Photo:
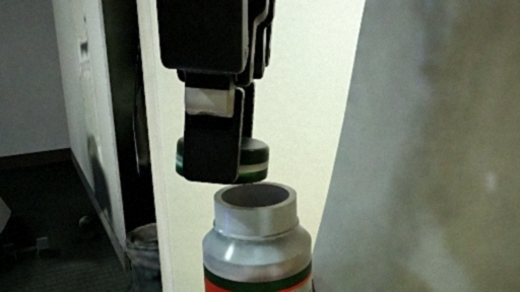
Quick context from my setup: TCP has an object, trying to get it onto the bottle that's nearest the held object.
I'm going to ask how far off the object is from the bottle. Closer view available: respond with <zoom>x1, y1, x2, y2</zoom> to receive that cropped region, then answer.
<zoom>120, 2, 410, 292</zoom>
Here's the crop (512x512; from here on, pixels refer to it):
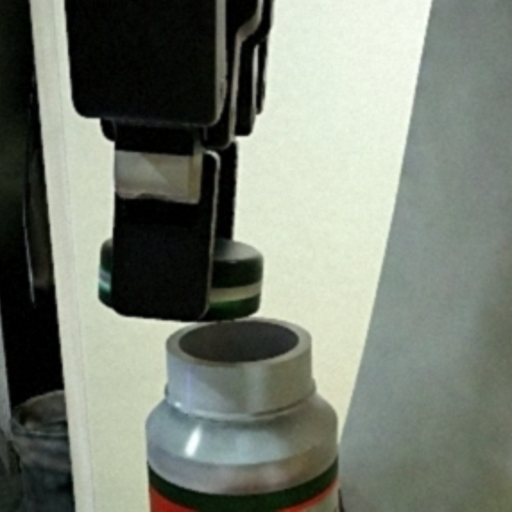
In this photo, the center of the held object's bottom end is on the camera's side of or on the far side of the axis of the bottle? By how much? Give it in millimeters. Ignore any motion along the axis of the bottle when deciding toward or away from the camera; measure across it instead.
Camera's side, 7.3 mm
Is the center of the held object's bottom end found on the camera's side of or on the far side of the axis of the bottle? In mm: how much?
Camera's side, 7.3 mm
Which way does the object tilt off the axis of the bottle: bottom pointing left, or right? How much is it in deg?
Left, 6.7 deg
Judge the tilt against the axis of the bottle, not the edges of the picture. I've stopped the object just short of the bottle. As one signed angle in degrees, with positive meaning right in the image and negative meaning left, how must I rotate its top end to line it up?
-6.7°
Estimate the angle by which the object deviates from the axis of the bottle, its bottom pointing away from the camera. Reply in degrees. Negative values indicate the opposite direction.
-4.2
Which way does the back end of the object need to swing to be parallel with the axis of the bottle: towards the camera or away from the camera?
Towards
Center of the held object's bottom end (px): (179, 301)
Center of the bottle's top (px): (238, 340)
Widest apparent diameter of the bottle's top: 147 px
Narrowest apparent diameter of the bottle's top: 51 px
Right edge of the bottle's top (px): (311, 336)
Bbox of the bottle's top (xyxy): [164, 316, 311, 367]
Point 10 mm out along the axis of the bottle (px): (237, 303)
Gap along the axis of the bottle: 13.5 mm
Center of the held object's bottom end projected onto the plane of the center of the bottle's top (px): (182, 353)
